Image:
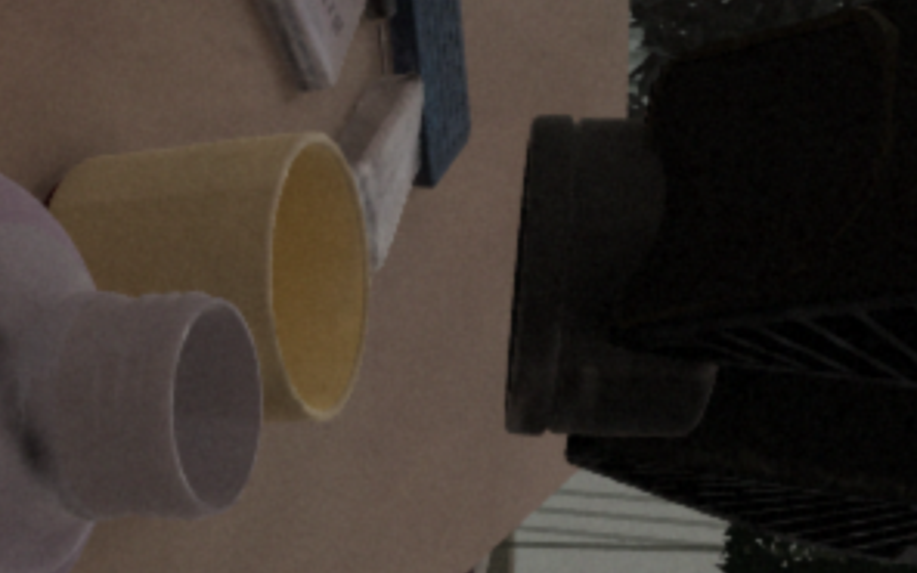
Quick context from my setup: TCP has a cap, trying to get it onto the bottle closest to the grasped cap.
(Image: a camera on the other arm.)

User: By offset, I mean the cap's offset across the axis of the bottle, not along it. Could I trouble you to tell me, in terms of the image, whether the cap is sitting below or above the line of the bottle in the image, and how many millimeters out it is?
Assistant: Above, 13 mm

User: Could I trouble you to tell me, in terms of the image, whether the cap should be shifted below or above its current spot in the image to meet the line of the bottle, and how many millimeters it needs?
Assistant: Below, 13 mm

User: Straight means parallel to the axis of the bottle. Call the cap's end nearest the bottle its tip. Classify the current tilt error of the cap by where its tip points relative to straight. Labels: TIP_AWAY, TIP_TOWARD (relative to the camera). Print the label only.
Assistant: TIP_TOWARD

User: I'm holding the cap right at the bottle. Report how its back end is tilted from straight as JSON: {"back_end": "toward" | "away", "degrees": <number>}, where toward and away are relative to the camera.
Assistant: {"back_end": "away", "degrees": 14}

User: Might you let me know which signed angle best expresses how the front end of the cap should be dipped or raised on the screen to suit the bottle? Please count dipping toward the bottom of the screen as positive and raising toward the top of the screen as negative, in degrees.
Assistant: +3°

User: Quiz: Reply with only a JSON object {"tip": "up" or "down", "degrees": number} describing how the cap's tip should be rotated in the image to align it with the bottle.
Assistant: {"tip": "down", "degrees": 3}

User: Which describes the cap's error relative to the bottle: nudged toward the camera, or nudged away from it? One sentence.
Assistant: It's nudged away from the camera.

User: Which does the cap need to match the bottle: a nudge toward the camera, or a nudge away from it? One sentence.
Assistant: It needs a nudge toward the camera.
